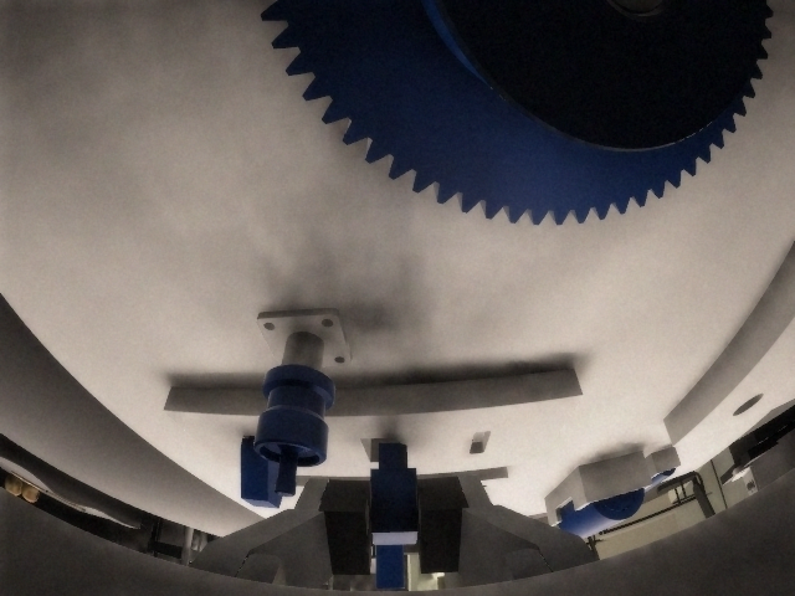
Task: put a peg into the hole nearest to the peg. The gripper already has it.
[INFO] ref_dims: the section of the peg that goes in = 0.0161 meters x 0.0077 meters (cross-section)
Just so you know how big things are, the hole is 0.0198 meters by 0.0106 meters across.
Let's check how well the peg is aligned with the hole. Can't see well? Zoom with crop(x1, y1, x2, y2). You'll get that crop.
crop(280, 380, 470, 570)
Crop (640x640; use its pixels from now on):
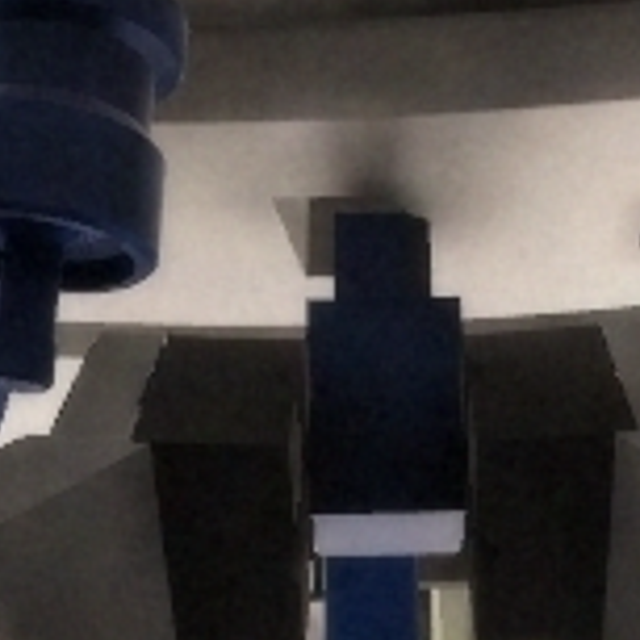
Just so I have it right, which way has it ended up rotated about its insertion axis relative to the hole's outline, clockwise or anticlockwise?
Clockwise
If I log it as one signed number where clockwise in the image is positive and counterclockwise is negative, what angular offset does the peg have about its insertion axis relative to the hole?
5°
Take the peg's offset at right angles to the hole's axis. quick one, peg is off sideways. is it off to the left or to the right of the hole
to the right
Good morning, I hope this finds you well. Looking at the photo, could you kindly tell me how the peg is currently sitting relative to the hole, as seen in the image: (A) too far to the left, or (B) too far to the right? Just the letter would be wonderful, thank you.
B
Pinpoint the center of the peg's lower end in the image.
(382, 249)
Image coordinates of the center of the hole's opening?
(349, 240)
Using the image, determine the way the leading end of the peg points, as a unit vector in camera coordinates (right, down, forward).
[-0.02, -0.68, 0.73]
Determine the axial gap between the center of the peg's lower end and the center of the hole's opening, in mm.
2.0
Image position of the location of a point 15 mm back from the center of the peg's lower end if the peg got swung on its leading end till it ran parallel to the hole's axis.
(384, 415)
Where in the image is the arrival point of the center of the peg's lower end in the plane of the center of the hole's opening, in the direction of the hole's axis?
(382, 228)
